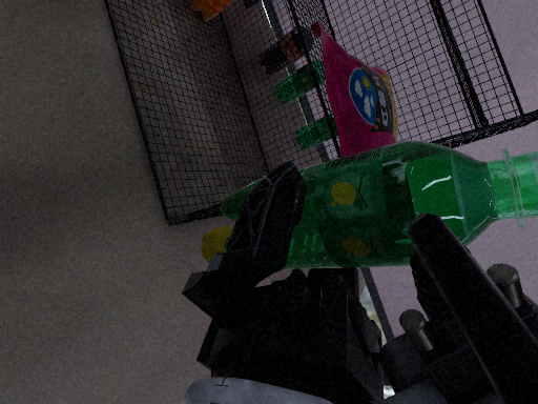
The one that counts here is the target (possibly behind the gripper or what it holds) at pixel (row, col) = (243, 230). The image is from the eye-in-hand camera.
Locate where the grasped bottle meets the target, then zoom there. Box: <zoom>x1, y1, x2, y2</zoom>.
<zoom>160, 90, 410, 340</zoom>
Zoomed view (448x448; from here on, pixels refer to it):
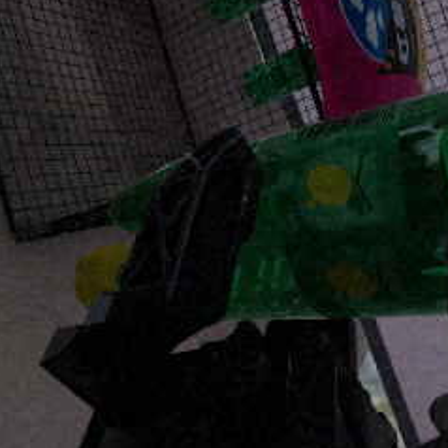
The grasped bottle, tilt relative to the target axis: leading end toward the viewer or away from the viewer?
away
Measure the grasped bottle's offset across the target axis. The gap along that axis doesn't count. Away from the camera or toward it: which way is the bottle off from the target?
toward
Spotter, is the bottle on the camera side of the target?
Yes
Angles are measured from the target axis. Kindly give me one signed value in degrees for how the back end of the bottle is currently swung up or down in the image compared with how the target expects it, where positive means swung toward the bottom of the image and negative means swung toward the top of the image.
+7°
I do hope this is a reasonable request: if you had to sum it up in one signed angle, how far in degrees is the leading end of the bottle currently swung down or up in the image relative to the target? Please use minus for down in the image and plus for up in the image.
+7°
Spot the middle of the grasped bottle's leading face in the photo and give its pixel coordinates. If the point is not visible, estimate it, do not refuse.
(153, 245)
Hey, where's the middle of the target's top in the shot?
(127, 275)
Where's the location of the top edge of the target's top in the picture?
(118, 242)
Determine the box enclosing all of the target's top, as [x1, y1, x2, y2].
[102, 242, 149, 308]
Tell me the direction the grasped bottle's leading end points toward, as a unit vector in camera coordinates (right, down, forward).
[-0.80, 0.16, 0.58]
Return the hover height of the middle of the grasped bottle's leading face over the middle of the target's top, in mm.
27.2 mm
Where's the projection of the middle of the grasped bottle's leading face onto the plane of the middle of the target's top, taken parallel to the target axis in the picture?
(104, 261)
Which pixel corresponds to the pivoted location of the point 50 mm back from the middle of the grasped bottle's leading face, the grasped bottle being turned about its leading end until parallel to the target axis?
(265, 210)
